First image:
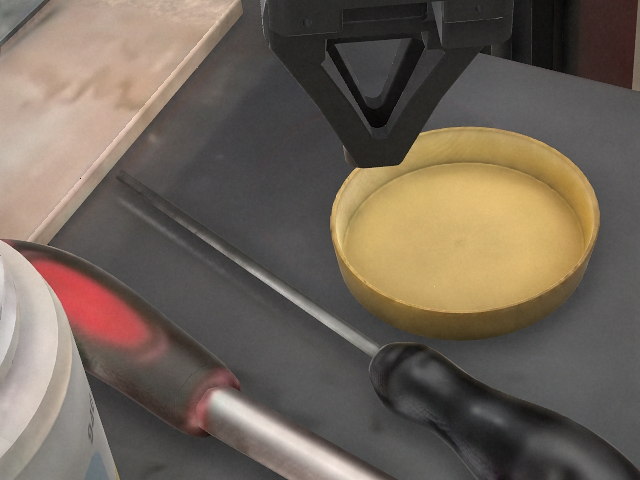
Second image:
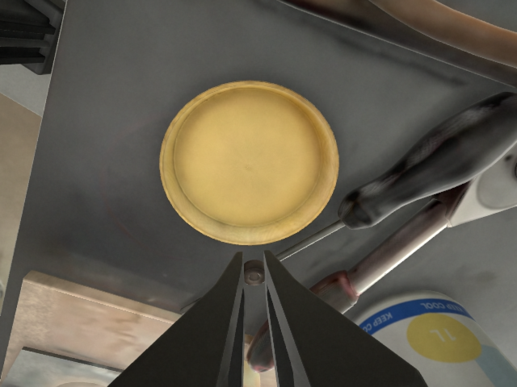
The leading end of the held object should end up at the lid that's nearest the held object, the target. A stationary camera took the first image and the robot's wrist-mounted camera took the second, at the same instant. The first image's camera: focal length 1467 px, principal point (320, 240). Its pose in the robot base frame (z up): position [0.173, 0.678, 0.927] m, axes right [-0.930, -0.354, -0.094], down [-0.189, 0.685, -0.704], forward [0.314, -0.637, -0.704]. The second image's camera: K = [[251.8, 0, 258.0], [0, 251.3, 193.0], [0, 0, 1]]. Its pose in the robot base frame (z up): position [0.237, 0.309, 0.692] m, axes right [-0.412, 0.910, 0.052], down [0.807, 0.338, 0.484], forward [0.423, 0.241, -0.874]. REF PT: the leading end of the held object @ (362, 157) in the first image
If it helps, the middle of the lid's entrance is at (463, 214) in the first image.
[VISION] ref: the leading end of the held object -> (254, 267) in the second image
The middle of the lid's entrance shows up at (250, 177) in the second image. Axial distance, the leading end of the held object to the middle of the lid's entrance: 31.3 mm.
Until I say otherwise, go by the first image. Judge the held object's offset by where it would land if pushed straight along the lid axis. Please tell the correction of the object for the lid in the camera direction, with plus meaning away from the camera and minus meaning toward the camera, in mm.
+2.2 mm
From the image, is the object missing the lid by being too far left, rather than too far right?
Yes
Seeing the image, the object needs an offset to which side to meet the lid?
The right
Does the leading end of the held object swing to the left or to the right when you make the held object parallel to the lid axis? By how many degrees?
left, 2°
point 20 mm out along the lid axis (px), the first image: (461, 171)
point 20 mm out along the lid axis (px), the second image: (252, 196)
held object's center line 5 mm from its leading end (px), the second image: (254, 276)
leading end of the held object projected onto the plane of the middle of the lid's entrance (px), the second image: (252, 227)
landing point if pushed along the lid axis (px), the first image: (369, 224)
